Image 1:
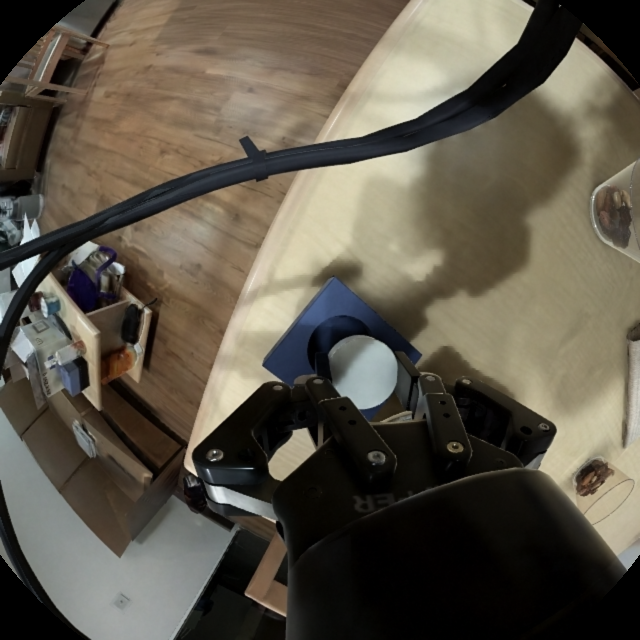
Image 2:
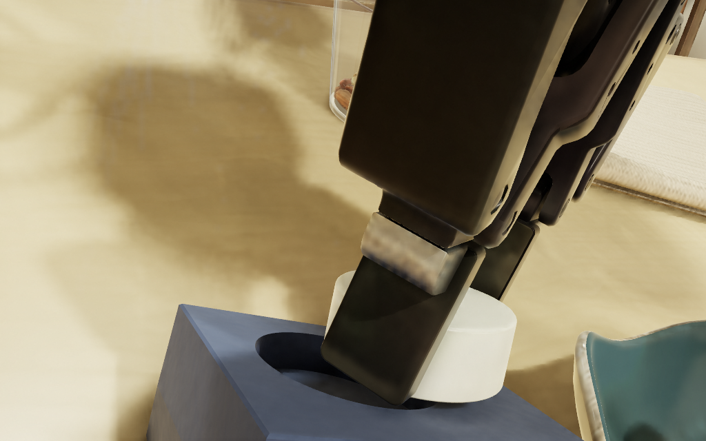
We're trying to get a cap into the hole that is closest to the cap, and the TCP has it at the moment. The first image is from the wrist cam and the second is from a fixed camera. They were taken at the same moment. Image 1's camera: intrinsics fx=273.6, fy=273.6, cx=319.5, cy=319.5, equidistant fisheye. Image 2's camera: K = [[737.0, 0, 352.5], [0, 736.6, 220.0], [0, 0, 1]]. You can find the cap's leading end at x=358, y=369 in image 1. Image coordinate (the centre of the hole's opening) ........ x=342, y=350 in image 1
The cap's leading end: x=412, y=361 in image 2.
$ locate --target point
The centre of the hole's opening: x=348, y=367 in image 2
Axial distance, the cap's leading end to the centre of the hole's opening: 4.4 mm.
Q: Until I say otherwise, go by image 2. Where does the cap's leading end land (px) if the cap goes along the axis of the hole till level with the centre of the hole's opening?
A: x=407, y=378
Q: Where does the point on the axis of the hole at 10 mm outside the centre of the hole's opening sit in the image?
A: x=359, y=327
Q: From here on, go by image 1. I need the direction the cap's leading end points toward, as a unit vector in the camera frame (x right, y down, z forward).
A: [-0.03, -0.02, 1.00]
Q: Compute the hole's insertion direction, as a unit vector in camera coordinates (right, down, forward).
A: [-0.15, -0.07, 0.99]
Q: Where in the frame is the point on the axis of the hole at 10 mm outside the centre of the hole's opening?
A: x=346, y=353
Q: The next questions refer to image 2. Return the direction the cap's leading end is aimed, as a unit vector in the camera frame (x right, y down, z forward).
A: [-0.18, 0.97, 0.18]
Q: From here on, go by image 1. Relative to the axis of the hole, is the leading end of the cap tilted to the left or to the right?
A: Right
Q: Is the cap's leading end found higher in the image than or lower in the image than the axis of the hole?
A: Lower
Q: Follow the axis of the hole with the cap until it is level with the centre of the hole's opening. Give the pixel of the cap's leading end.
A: x=356, y=367
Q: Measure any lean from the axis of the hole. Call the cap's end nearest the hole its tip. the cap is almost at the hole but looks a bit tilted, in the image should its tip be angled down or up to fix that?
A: its tip should be angled up.
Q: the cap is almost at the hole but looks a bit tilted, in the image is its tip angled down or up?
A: its tip is angled down.
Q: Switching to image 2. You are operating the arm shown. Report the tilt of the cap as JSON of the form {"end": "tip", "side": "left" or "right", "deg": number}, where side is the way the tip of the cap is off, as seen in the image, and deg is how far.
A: {"end": "tip", "side": "right", "deg": 5}
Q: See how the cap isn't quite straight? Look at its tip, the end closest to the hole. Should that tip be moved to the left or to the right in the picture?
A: Left
